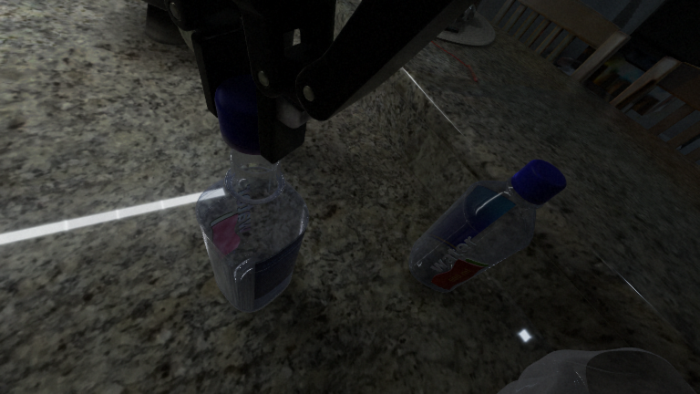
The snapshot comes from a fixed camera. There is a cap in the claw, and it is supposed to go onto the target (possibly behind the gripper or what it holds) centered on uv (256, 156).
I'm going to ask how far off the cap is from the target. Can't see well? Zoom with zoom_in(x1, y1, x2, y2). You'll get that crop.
zoom_in(170, 40, 320, 190)
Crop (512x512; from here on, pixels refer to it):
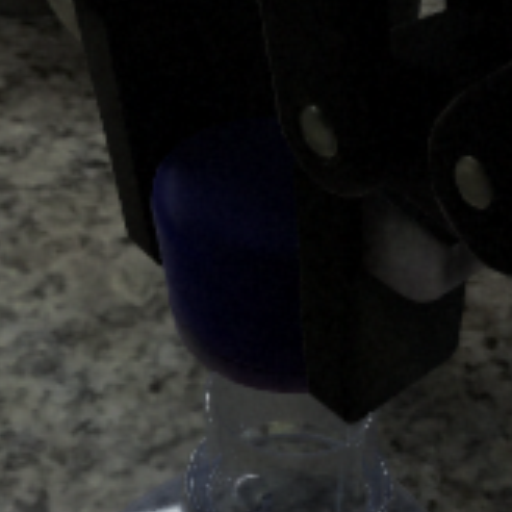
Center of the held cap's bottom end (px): [292, 311]
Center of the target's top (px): [293, 399]
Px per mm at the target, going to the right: 7.0
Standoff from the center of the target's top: 13.3 mm
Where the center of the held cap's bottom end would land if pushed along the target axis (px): [291, 378]
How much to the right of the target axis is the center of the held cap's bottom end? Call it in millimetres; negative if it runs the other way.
-0.3
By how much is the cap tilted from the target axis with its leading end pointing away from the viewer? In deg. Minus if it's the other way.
+5
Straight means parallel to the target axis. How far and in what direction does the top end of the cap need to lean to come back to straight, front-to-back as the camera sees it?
5° away from the camera
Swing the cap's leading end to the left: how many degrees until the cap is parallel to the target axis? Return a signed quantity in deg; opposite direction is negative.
+3
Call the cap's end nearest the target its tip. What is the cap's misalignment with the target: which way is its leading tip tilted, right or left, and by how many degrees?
Right, 3 degrees
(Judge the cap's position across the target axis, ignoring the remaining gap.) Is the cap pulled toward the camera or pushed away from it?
pushed
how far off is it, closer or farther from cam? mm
farther, 4.3 mm
